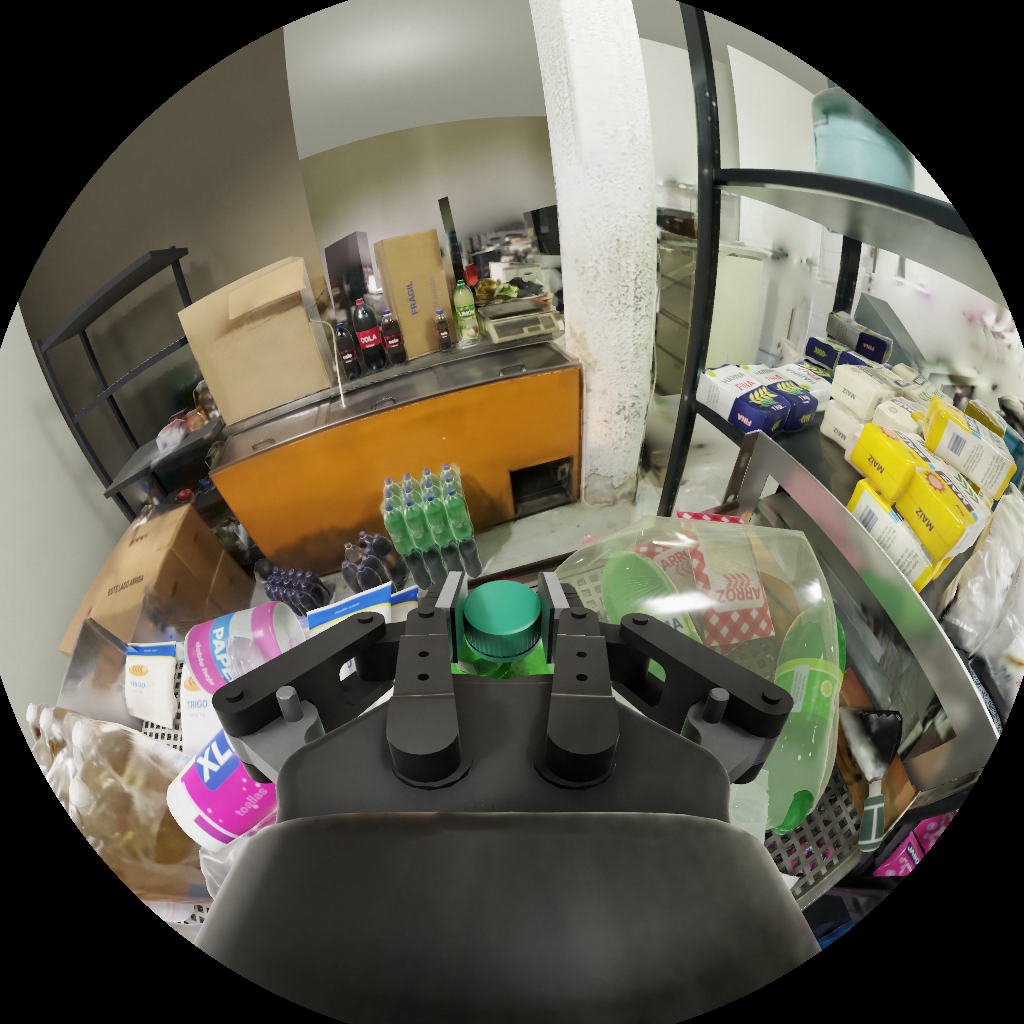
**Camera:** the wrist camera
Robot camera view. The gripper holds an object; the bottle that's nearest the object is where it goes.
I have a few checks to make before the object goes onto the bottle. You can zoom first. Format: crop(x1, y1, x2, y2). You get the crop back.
crop(390, 530, 630, 770)
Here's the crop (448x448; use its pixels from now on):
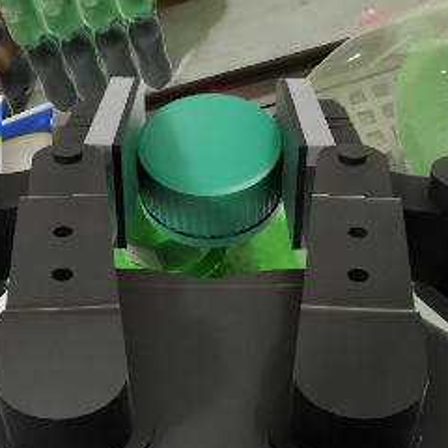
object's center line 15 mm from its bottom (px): [209, 143]
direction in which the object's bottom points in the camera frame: [0.01, 0.86, 0.51]
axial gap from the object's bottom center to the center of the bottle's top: 0.58 cm
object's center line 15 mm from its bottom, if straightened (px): [202, 156]
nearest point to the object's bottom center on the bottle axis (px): [150, 188]
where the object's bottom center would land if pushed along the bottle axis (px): [214, 202]
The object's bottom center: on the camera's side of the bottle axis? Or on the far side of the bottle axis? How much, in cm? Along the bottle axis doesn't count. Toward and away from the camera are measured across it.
camera's side, 0.55 cm
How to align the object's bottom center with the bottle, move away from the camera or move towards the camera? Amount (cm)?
away, 0.55 cm
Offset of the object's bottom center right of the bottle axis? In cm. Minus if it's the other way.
1.26
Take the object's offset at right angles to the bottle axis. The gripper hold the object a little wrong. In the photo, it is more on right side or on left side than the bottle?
Right side
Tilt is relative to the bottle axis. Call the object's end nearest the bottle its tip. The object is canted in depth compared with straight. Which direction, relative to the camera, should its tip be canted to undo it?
Away from the camera
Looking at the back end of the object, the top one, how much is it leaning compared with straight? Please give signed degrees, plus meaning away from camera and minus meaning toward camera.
+10°
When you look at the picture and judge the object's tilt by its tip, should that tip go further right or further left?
The tip should go further right.
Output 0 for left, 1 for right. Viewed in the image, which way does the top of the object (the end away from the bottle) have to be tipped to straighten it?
0
